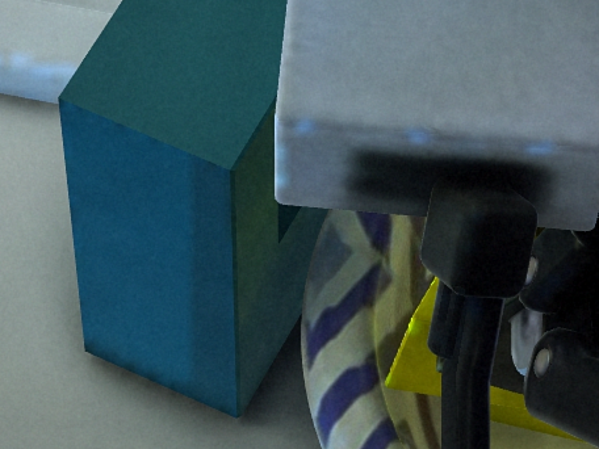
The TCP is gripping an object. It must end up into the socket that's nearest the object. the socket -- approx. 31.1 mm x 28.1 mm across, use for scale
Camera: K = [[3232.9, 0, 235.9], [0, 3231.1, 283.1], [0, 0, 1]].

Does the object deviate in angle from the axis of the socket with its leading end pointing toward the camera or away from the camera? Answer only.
Toward
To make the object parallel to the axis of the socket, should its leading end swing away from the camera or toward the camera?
Away
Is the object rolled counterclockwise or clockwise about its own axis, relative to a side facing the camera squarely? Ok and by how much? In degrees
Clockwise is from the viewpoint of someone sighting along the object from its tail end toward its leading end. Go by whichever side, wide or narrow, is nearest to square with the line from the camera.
28° clockwise
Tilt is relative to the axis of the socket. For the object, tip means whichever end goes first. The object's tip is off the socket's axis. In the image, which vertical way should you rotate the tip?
Down
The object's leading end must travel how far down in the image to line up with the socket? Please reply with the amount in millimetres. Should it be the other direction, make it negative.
-17
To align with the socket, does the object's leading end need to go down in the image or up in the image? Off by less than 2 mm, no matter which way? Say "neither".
Up
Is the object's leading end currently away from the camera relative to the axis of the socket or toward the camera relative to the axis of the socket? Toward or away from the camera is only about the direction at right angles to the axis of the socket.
Toward
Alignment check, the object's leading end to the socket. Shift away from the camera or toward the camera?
Away
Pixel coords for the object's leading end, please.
[429, 296]
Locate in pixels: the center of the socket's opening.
[313, 139]
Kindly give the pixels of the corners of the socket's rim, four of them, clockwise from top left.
[349, 31], [346, 131], [278, 245], [277, 149]
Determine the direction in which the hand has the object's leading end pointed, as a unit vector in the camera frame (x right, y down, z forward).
[-0.87, -0.48, 0.11]
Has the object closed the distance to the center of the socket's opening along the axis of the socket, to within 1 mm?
No
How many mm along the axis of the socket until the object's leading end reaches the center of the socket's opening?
33 mm
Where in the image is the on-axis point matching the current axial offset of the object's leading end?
[482, 210]
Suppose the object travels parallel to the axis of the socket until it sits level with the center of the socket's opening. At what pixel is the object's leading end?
[257, 222]
